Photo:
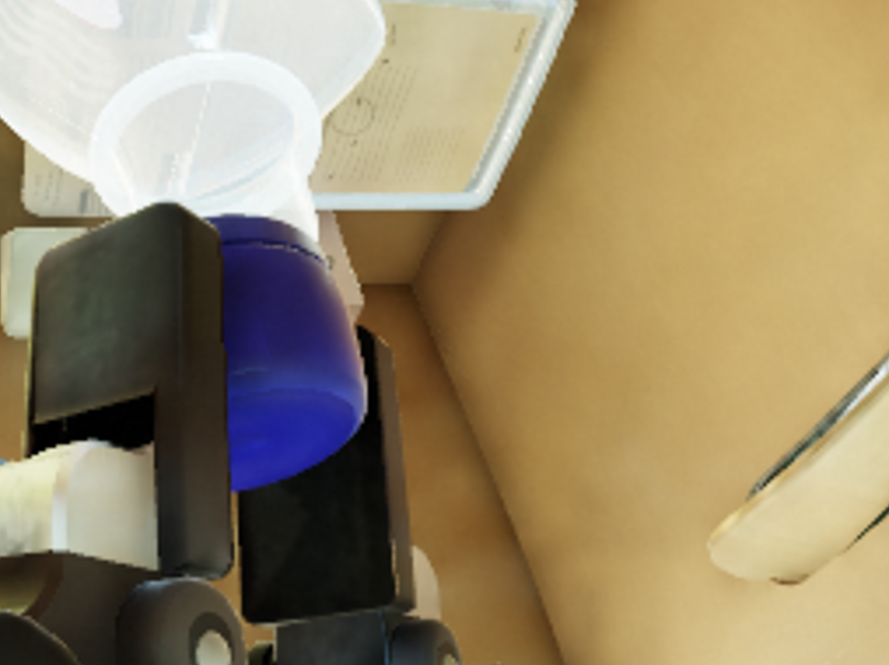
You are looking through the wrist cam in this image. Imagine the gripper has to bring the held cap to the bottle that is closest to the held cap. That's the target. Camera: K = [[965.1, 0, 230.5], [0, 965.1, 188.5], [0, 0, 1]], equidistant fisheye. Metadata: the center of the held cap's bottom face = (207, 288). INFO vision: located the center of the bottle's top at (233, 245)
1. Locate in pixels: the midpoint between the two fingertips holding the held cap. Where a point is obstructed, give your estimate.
(224, 294)
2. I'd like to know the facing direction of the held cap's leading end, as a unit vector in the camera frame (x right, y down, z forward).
[-0.21, -0.74, 0.64]
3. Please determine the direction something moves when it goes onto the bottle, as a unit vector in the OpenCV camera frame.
[-0.19, -0.67, 0.71]
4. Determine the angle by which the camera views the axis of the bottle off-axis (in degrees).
48 degrees
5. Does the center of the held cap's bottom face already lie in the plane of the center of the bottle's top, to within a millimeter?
No
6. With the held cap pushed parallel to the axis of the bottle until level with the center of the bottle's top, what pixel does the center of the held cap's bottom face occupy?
(200, 257)
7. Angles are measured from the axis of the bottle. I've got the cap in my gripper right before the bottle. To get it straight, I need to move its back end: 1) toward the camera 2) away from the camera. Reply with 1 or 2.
1
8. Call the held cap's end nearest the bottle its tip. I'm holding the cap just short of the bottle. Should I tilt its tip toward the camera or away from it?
Away from the camera.
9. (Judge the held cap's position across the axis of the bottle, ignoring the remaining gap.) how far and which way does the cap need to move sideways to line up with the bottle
4.4 mm right
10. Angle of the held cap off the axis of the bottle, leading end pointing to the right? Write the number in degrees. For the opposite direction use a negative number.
0
